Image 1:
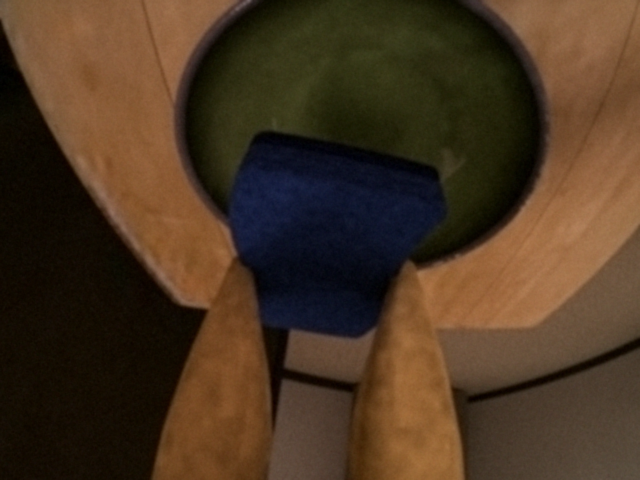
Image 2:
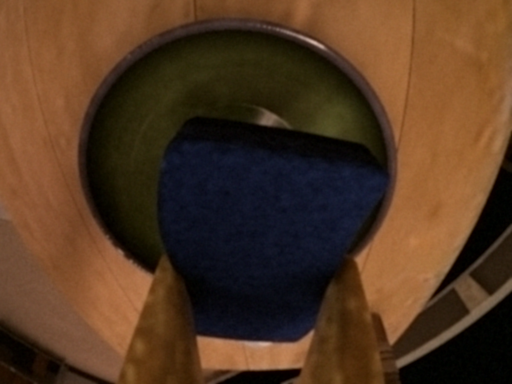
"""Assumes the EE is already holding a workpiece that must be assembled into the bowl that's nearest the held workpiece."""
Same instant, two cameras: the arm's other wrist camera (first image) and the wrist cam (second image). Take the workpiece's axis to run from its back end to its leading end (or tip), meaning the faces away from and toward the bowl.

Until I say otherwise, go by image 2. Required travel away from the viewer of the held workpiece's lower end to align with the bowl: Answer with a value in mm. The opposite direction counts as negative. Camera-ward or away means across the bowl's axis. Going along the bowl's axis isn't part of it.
9.7
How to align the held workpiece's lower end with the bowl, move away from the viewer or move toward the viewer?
Away
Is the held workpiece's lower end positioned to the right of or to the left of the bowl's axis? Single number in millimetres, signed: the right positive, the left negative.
14.8
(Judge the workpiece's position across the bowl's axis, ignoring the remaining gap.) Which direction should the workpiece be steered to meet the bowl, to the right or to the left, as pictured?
It should be steered to the left.
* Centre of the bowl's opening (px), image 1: (361, 174)
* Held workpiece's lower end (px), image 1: (324, 244)
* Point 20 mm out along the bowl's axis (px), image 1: (360, 201)
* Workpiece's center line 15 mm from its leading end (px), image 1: (321, 272)
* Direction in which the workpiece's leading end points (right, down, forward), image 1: [0.11, -0.78, 0.61]
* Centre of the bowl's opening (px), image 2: (231, 207)
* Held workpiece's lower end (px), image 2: (257, 247)
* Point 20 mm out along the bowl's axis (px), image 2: (228, 229)
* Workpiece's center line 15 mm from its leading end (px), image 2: (257, 273)
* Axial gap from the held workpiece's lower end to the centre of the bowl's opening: 41.8 mm
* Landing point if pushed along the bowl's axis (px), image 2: (257, 195)
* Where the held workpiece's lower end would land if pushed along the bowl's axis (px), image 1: (331, 183)
